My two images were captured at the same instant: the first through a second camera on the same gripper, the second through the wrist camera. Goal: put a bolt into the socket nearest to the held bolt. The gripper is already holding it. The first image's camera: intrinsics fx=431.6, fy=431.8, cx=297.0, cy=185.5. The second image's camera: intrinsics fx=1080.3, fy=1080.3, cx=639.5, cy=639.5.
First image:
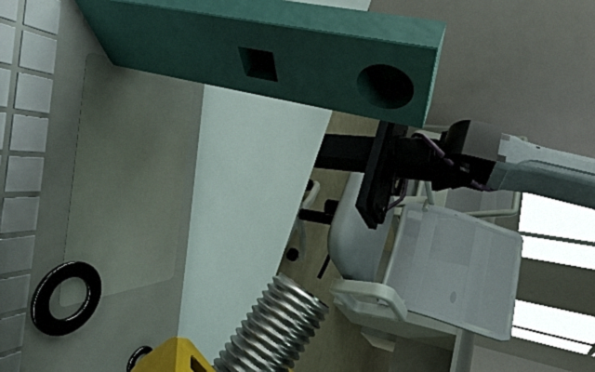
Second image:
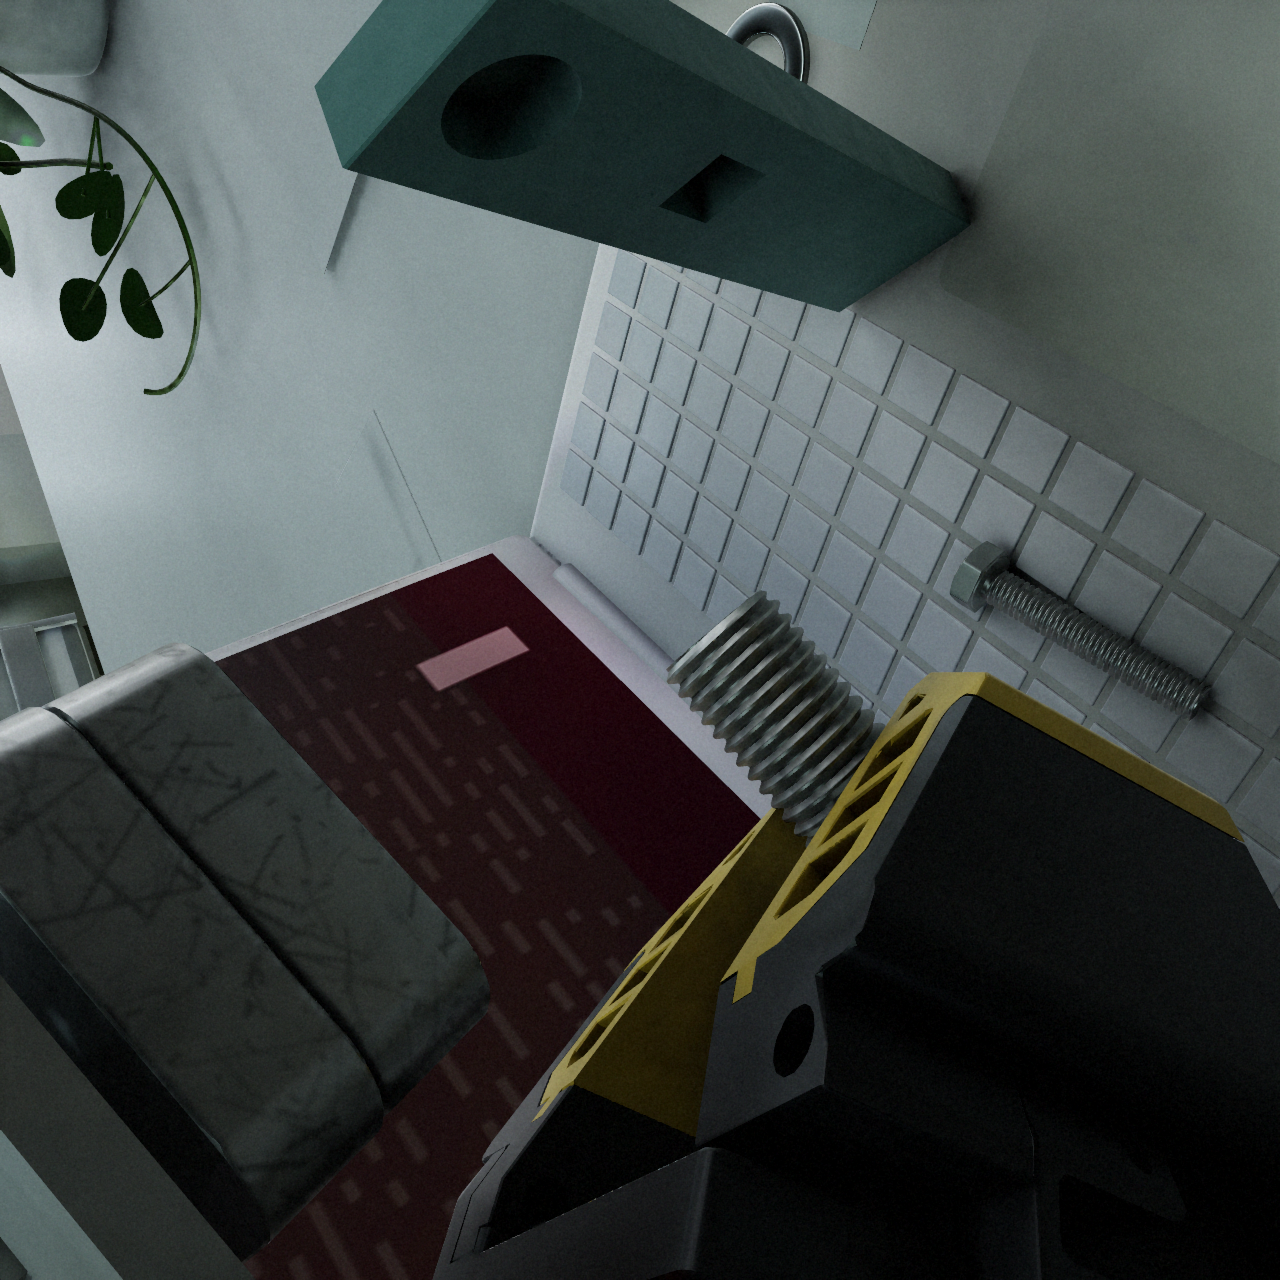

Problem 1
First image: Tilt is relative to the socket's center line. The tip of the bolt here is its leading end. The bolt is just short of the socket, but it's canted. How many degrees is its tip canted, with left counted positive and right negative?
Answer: -13°

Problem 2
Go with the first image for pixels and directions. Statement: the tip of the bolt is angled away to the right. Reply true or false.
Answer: true

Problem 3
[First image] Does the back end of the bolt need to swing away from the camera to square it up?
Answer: No
